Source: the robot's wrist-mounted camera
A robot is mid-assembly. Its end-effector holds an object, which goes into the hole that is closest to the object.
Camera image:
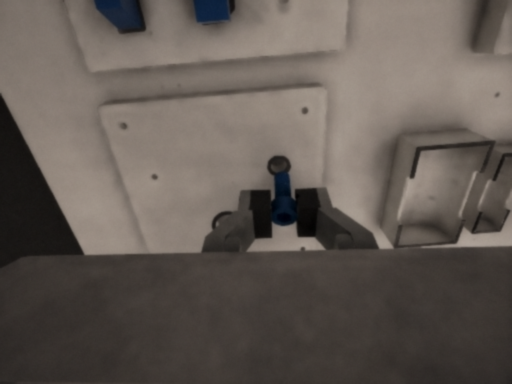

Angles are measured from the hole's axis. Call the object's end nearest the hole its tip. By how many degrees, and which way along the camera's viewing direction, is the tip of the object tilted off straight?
13.3° toward the camera

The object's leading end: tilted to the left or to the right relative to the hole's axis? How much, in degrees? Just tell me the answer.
7.3 degrees right

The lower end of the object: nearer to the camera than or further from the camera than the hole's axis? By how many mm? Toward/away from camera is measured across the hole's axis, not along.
3.7 mm further

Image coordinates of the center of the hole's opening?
(278, 166)

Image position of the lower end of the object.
(281, 176)

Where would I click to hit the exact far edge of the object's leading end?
(283, 182)

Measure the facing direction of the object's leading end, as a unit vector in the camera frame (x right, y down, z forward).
[0.03, -0.70, 0.71]

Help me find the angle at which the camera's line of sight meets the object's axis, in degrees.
41.5

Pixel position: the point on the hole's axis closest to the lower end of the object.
(280, 170)

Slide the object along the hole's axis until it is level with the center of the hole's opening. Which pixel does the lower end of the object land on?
(280, 172)

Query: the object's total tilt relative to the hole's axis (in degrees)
15.2
